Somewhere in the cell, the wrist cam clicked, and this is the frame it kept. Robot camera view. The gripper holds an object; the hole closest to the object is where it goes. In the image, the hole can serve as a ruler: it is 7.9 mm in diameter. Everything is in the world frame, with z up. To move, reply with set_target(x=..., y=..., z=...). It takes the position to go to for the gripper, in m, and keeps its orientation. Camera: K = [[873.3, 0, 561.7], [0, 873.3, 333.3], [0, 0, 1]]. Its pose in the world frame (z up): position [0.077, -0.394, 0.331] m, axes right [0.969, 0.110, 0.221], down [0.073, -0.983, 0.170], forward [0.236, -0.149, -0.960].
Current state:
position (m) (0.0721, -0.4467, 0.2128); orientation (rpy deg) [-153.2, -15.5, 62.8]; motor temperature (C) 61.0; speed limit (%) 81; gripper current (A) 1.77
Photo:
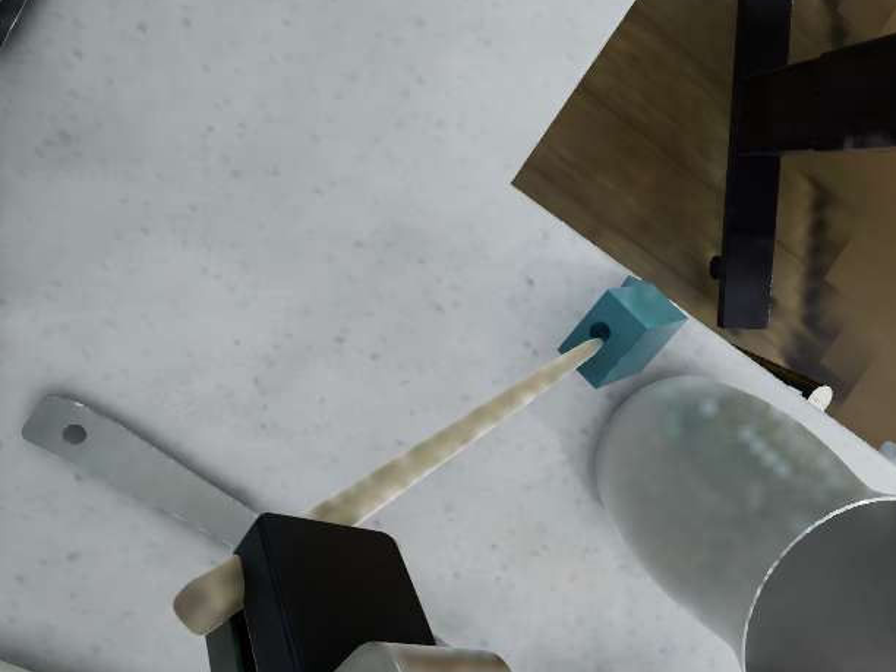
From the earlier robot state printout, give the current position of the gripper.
(0.0721, -0.4467, 0.2128)

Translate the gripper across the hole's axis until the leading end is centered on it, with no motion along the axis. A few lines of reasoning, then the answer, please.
Now at (0.0721, -0.4467, 0.2128)
Move by (-0.0009, 0.0028, -0.0007)
x: 0.0721 - 0.0009 = 0.0712
y: -0.4467 + 0.0028 = -0.4439
z: 0.2128 - 0.0007 = 0.2121
=> set_target(x=0.0712, y=-0.4439, z=0.2121)

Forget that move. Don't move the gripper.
set_target(x=0.0721, y=-0.4467, z=0.2128)
